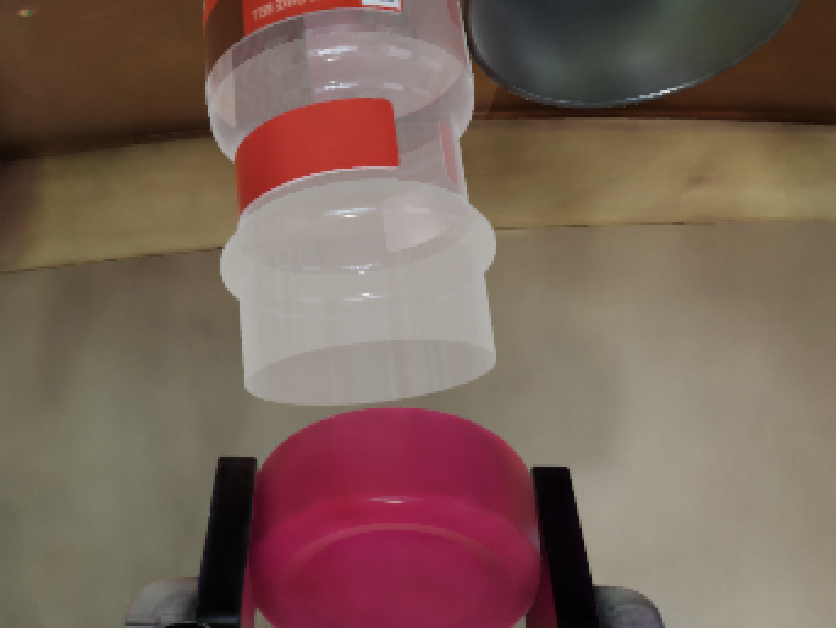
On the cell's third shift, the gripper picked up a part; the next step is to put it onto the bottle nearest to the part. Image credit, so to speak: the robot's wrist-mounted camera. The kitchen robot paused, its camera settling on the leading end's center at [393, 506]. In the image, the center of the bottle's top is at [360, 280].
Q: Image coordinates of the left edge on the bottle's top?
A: [229, 295]
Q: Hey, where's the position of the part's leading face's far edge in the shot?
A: [394, 585]
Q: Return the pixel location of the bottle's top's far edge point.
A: [365, 319]
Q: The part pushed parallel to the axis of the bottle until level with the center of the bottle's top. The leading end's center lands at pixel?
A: [370, 297]
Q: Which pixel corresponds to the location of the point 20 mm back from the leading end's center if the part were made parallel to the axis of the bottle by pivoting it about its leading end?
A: [404, 612]
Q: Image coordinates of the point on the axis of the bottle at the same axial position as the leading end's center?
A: [384, 501]
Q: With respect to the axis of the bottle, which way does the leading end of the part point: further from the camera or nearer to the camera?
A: Further
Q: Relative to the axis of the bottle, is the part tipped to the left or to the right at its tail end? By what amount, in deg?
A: Left, 4°
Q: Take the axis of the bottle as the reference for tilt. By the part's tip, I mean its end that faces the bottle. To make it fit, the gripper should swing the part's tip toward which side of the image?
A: Left
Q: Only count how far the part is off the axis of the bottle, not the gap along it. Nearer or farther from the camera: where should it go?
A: nearer
